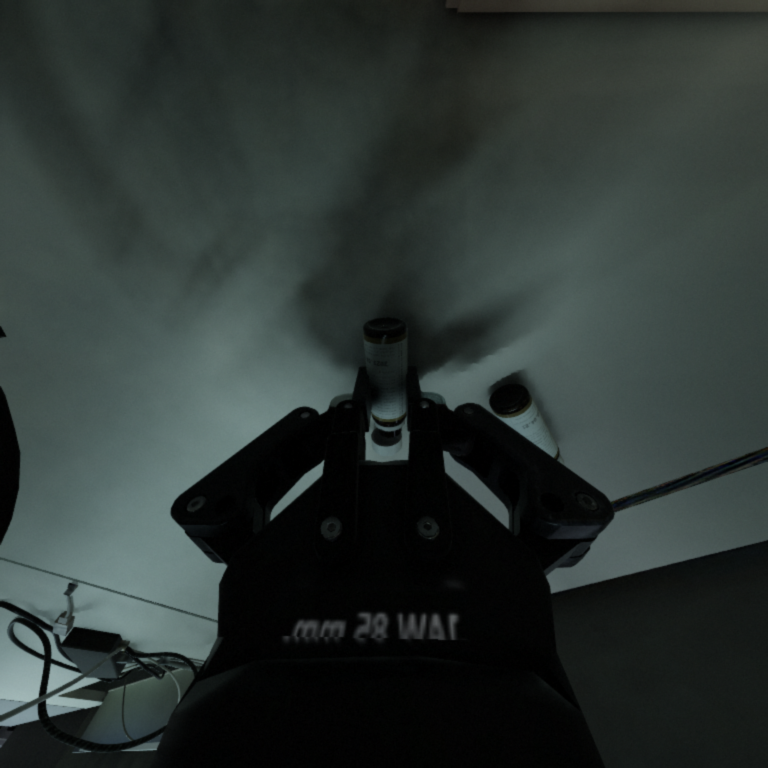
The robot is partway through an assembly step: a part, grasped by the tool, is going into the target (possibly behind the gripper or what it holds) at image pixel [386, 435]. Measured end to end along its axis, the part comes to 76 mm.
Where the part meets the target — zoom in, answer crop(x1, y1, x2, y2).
crop(330, 330, 470, 470)
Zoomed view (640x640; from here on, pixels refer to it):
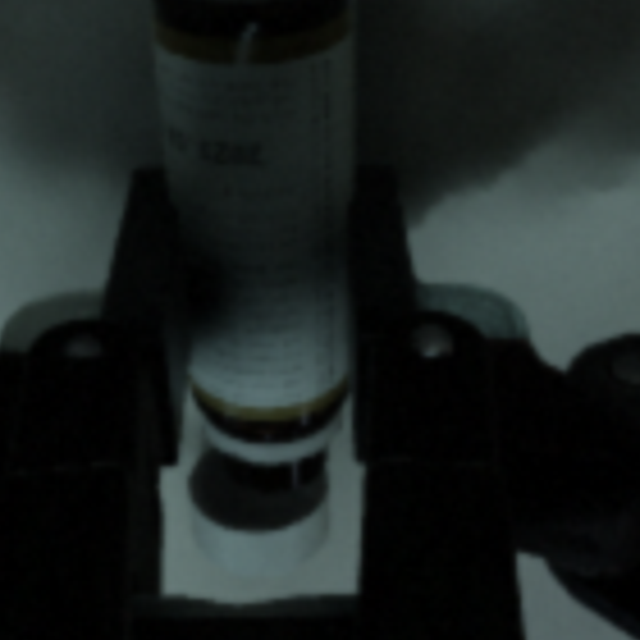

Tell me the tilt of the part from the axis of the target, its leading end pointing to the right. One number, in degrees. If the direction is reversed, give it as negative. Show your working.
Leading end at [274, 454]
50 mm back along its center line: [260, 169]
If it were straight, that would be at [261, 165]
The difference has a component of 1.3 px to the left
At about 7.77 px/mm, that's 1.3 / 7.77 = 0.2 mm
Its tail end leans asin(0.2 / 50) = 0° that way
Answer: 0

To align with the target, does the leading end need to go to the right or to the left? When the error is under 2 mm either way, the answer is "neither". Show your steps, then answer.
Leading end at [274, 454], target at [258, 480]
Gap along the axis ≈ 3.4 mm
Pushed straight in, it lands at [275, 471]
Its miss has a component of 17.3 px to the right
Scale that way ≈ 6.52 px/mm
Offset = 17.3 / 6.52 = 2.7 mm
Answer: left

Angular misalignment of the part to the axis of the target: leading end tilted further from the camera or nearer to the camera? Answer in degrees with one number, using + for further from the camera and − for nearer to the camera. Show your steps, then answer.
If it were straight, the part would be seen about 47° from end-on
It's seen about 46° from end-on
Its tail end leans 47 - 46 = 1° nearer to the camera, so its leading end points further from the camera
Answer: 1

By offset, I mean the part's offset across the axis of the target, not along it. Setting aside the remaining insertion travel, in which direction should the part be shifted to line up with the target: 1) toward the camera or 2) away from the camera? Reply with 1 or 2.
1
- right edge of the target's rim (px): [317, 477]
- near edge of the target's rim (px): [260, 524]
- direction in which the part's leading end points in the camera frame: [0.05, 0.83, 0.55]
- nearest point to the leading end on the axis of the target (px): [257, 464]
